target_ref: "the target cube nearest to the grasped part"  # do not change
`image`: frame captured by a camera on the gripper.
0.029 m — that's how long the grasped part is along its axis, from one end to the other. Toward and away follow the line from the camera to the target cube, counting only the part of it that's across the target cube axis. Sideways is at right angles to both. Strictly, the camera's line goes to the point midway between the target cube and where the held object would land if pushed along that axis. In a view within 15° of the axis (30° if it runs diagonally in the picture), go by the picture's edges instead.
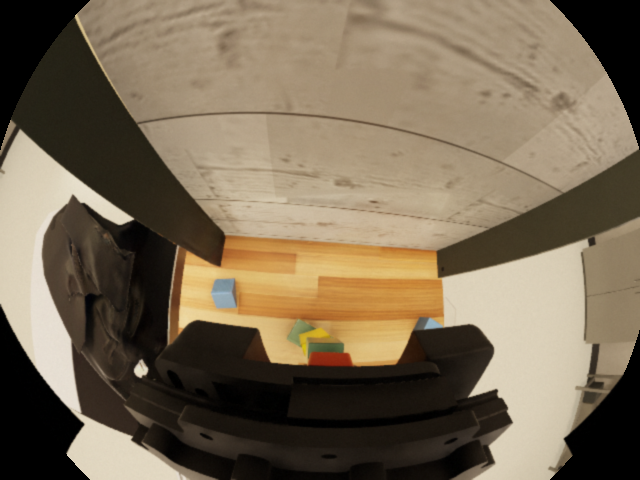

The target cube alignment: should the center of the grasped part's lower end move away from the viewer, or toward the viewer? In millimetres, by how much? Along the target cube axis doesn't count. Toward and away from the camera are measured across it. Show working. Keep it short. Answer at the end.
Leading end at [329, 370], target cube at [325, 360]
Gap along the axis ≈ 17.9 mm
Pushed straight on, it lands at [325, 363]
Its miss has a component of 3.2 px away from the viewer
Scale that way ≈ 1.14 px/mm
Offset = 3.2 / 1.14 = 2.8 mm
Answer: 2.8 mm toward
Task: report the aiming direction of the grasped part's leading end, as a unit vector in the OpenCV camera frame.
[0.04, 0.18, 0.98]
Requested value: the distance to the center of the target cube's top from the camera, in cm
19.2 cm
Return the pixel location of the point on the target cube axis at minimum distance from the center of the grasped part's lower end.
[329, 366]
